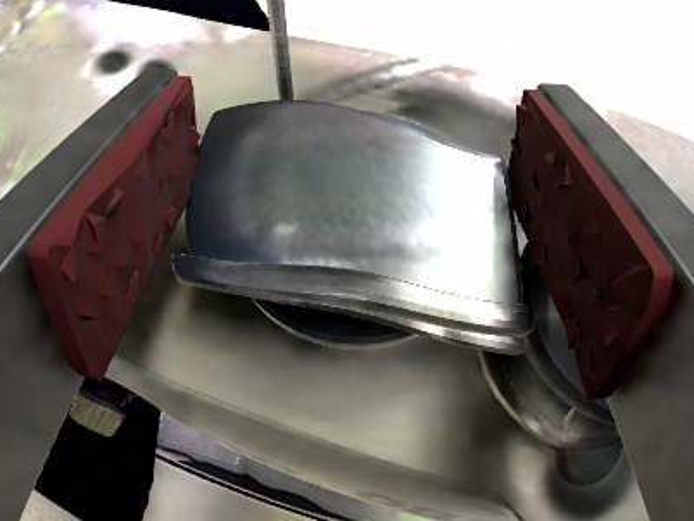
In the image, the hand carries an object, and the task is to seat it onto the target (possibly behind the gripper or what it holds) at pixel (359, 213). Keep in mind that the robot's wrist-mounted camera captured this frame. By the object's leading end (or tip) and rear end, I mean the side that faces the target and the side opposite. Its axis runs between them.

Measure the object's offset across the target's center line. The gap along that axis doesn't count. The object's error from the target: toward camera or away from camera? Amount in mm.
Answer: Toward camera, 1.8 mm.

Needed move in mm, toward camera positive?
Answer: -1.8 mm
